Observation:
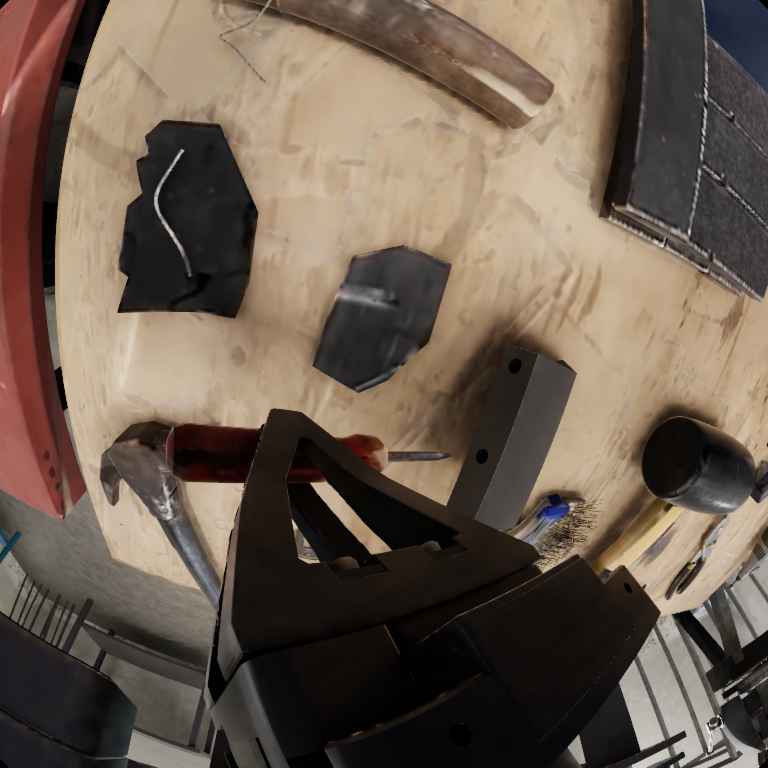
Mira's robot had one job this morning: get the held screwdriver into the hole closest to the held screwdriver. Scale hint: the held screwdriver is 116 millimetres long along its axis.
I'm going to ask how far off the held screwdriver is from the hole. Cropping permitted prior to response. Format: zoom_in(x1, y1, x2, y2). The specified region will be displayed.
zoom_in(370, 400, 500, 530)
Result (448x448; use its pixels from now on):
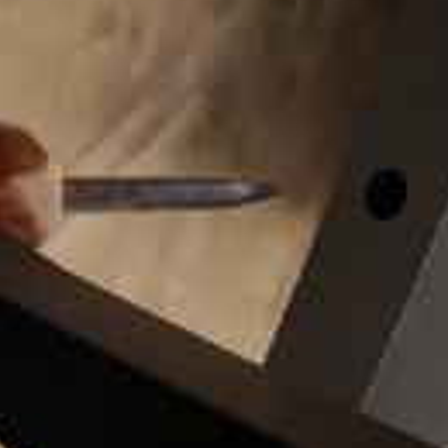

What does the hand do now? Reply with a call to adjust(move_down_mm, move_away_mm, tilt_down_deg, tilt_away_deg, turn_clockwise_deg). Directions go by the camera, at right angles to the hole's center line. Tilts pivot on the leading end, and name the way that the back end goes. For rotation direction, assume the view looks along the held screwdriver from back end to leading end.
adjust(-0.8, -7.3, -5, 2, 0)
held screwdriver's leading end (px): (275, 190)
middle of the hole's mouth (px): (385, 194)
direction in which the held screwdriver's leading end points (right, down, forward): [0.79, 0.11, 0.60]
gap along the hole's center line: 13.8 mm
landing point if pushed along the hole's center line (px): (344, 196)
